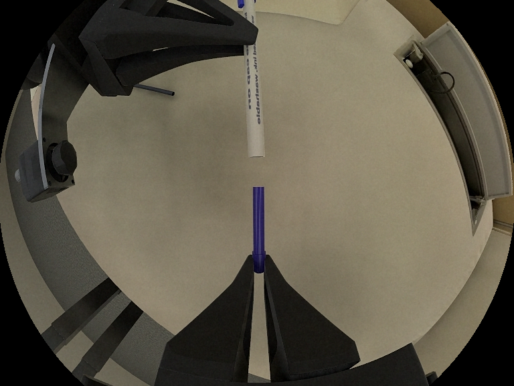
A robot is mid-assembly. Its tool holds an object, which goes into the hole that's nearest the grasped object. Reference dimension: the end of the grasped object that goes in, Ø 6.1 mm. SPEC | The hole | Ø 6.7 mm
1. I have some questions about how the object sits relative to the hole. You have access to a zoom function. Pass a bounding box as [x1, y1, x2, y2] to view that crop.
[200, 140, 310, 250]
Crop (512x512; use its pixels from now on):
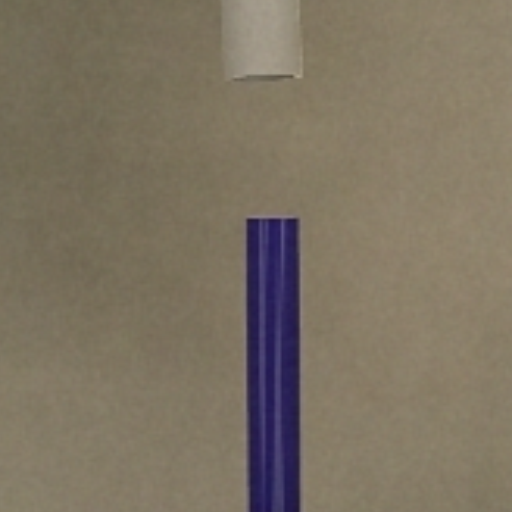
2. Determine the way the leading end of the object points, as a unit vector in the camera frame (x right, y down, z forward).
[-0.01, -1.00, -0.09]
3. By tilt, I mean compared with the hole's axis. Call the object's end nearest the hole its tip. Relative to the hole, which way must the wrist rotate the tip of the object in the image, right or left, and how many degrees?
Left, 2 degrees
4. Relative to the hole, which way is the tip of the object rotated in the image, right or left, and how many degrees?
Right, 2 degrees
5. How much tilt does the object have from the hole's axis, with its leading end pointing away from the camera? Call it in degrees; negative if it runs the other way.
1
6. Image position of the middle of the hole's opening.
[263, 77]
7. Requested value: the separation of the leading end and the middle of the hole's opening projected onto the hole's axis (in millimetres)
15.1
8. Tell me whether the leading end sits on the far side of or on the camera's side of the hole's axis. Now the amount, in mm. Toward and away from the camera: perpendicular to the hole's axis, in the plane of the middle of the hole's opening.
Can't tell exactly from this view: probably between 5.0 mm to the camera's side and 10.0 mm to the far side. A closer look or another angle would help.
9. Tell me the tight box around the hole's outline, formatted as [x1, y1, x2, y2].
[230, 74, 296, 81]
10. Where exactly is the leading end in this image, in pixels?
[272, 217]
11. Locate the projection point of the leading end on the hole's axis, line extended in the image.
[270, 221]
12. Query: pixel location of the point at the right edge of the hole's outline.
[296, 76]
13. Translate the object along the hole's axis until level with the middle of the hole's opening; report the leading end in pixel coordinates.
[265, 82]
